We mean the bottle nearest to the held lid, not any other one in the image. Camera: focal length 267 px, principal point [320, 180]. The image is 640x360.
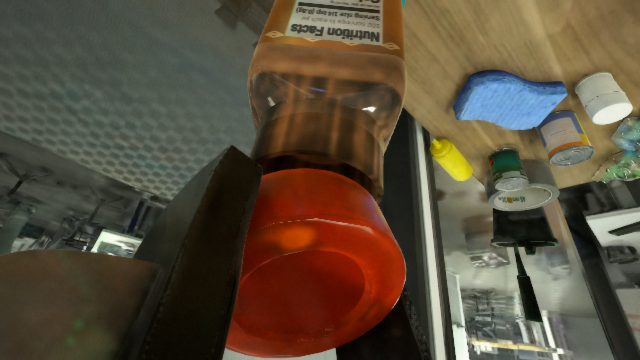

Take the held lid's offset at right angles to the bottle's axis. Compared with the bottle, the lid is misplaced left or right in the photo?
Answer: Left
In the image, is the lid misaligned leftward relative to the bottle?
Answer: Yes
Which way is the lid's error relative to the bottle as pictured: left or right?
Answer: Left
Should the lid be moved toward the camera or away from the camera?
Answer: toward the camera
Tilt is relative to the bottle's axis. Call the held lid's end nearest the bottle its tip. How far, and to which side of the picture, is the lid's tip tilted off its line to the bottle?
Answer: 13° to the left
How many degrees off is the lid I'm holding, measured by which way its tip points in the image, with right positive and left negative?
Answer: -13°
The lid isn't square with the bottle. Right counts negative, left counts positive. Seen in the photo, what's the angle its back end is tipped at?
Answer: -13°
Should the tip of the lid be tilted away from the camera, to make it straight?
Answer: No
